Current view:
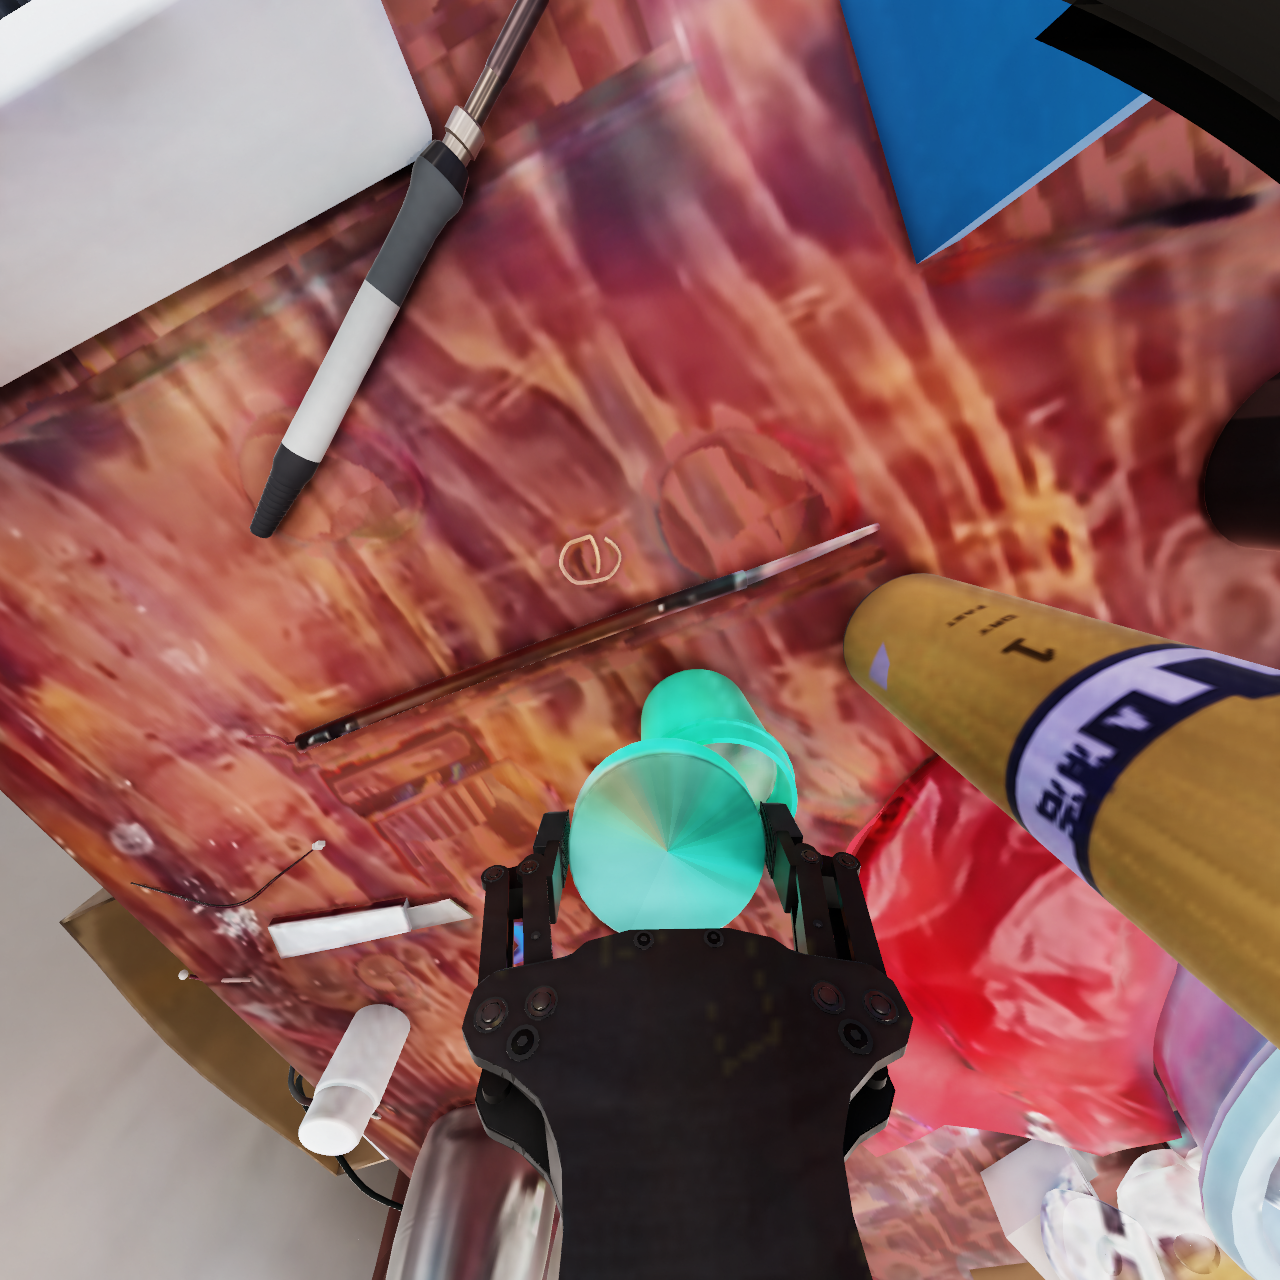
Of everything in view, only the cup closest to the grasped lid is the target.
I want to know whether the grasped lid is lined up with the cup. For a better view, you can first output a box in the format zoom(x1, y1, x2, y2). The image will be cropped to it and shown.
zoom(490, 610, 900, 1020)
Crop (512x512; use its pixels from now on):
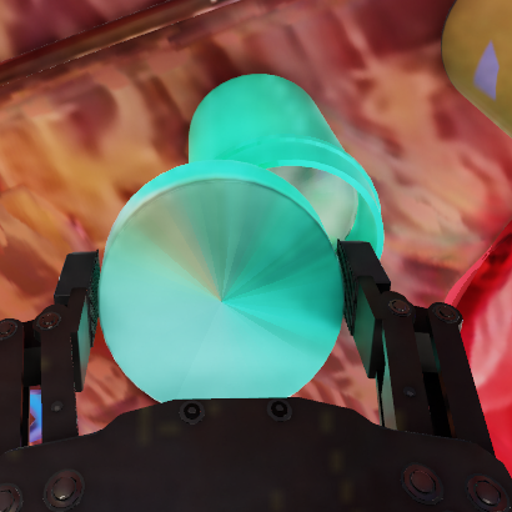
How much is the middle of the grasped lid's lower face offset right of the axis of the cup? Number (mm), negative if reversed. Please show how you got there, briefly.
Leading end at (217, 272), cup at (286, 246)
Gap along the axis ≈ 9.5 mm
Pushed straight on, it lands at (215, 250)
Its miss has a component of 69.9 px left
Scale that way ≈ 3.32 px/mm
Offset = 69.9 / 3.32 = 21.1 mm
=> -21.1
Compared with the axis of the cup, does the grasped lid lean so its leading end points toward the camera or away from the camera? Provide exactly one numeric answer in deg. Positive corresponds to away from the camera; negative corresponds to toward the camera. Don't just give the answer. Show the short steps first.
If it were straight, the grasped lid would be seen about 40° from end-on
It's seen about 27° from end-on
Its tail end leans 40 - 27 = 13° toward the camera, so its leading end points away from the camera
=> +13
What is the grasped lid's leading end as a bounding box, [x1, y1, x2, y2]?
[102, 159, 332, 382]
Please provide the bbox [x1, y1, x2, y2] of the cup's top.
[188, 159, 384, 324]
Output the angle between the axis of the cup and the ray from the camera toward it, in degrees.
39°
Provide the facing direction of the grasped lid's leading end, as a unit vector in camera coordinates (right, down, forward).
[-0.01, -0.07, 1.00]
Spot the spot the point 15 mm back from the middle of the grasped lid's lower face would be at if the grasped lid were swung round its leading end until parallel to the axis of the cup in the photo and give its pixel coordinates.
(221, 312)
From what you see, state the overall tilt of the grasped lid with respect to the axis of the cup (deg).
14°
